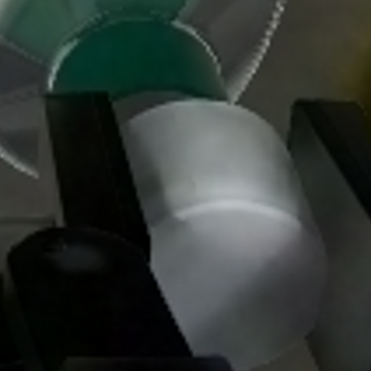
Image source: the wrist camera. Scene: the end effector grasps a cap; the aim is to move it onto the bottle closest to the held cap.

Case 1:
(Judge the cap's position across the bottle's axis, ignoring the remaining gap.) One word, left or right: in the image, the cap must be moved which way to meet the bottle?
left
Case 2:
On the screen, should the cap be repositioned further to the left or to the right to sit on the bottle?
It should be repositioned further to the left.
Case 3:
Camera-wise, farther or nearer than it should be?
Farther
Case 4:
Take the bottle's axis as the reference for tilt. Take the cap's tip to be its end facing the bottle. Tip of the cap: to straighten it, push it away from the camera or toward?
Away
